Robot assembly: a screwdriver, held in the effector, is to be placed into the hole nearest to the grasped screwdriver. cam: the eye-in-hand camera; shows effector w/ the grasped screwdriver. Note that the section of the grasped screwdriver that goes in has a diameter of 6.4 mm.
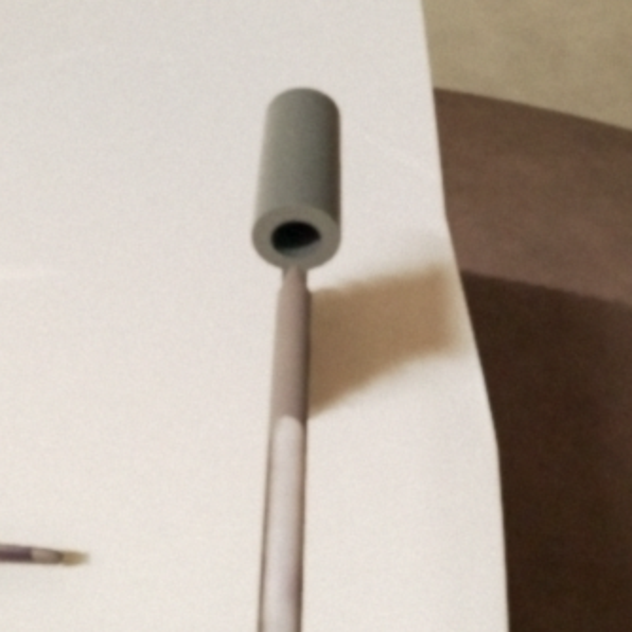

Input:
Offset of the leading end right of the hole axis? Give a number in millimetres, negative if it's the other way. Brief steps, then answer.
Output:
Leading end at x=295, y=268, hole at x=296, y=239
Gap along the axis ≈ 13.2 mm
Pushed straight in, it lands at x=297, y=225
Its miss has a component of 0.6 px right
Scale that way ≈ 5.14 px/mm
Offset = 0.6 / 5.14 = 0.1 mm
Answer: 0.1

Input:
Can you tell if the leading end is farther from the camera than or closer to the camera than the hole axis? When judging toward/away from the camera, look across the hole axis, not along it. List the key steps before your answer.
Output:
Leading end at x=295, y=268, hole at x=296, y=239
Gap along the axis ≈ 13.2 mm
Pushed straight in, it lands at x=297, y=225
Its miss has a component of 14.2 px closer to the camera
Scale that way ≈ 3.8 px/mm
Offset = 14.2 / 3.8 = 3.7 mm
Answer: Closer

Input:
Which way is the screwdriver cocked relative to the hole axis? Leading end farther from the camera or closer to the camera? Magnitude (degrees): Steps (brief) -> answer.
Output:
If it were straight, the screwdriver would be seen about 42° from end-on
It's seen about 40° from end-on
Its rear end leans 42 - 40 = 2° closer to the camera, so its leading end points farther from the camera
Answer: Farther, 2 degrees
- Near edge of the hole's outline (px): x=297, y=220
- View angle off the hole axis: 40 degrees
